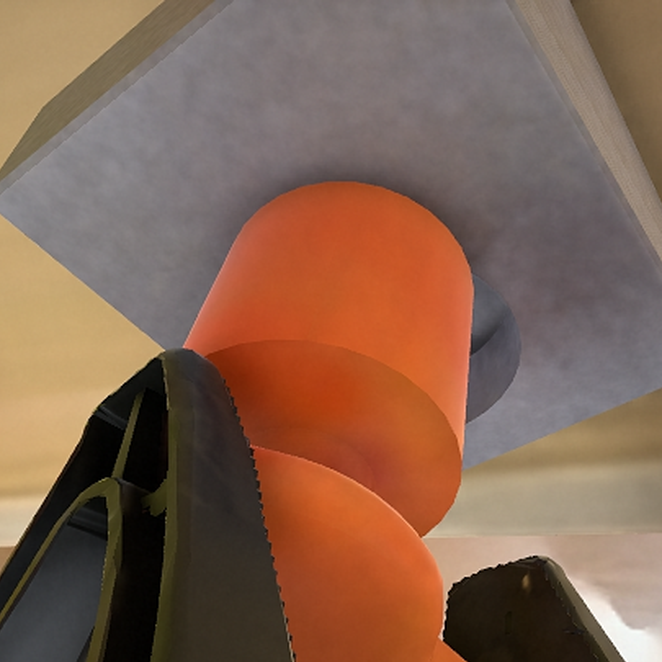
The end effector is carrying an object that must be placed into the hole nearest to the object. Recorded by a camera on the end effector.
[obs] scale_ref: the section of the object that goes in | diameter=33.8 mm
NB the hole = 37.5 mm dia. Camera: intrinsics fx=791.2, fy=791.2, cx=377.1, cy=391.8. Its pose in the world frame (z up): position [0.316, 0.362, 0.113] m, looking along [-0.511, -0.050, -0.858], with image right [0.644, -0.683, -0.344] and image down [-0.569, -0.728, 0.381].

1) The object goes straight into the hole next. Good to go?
Not yet. Tilt the object's tail end 4° to the right and 5° further from the camera, pivoting on its leading end. Move the object 6.5 mm to the right and 13.2 mm further from the camera. Then guide it straight in.
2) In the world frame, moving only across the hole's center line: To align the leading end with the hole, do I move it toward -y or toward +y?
-y
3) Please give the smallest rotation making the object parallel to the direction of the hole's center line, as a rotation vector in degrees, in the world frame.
[6, -1, 0]
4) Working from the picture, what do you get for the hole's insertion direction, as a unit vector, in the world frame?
[0.06, 0.47, -0.88]
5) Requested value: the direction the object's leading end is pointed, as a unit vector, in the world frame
[0.03, 0.38, -0.93]
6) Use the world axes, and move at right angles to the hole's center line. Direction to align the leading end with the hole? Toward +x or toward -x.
-x
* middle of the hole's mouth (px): (393, 358)
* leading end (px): (348, 297)
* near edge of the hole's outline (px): (399, 253)
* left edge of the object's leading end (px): (225, 288)
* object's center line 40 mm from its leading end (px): (302, 530)
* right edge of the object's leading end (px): (473, 306)
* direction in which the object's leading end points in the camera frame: [0.08, -0.64, 0.76]
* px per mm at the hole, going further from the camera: 5.0
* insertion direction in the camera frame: [0.02, -0.71, 0.70]
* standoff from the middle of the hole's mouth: 2.4 mm
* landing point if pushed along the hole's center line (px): (349, 286)
